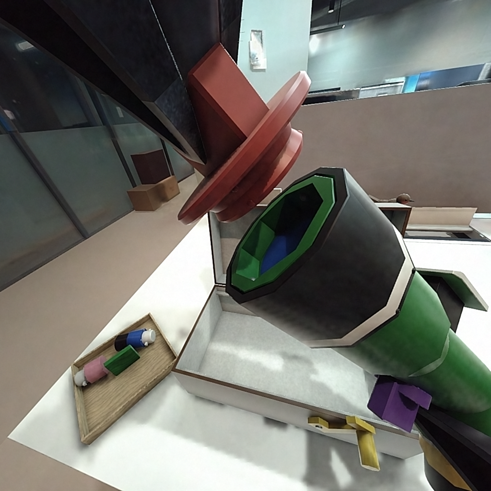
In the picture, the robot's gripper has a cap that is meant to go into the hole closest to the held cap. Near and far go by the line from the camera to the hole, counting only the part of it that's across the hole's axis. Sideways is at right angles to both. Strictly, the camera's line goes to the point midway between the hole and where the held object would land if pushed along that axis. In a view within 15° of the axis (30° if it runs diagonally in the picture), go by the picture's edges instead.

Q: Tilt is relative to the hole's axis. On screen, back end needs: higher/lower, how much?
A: Lower, 3.4°
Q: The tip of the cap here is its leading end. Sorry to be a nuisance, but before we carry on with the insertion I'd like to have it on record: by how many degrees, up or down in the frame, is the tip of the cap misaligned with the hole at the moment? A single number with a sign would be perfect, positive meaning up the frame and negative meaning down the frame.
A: -3.4°
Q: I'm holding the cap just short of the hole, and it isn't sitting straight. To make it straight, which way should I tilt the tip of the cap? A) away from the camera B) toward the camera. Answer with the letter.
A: B
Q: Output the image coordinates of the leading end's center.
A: (257,181)
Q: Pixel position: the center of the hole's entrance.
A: (272,229)
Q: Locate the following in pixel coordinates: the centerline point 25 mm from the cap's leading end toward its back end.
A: (203,124)
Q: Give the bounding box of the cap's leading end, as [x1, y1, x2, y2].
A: [221, 136, 305, 224]
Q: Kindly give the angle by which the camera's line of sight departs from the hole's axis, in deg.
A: 68.5°
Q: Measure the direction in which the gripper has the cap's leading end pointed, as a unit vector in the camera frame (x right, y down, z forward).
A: [0.71, 0.57, 0.41]
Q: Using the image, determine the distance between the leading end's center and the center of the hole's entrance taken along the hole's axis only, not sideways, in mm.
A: 16 mm
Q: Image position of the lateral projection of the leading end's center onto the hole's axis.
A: (240,203)
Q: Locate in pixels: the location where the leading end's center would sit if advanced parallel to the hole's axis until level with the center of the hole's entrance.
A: (286,208)
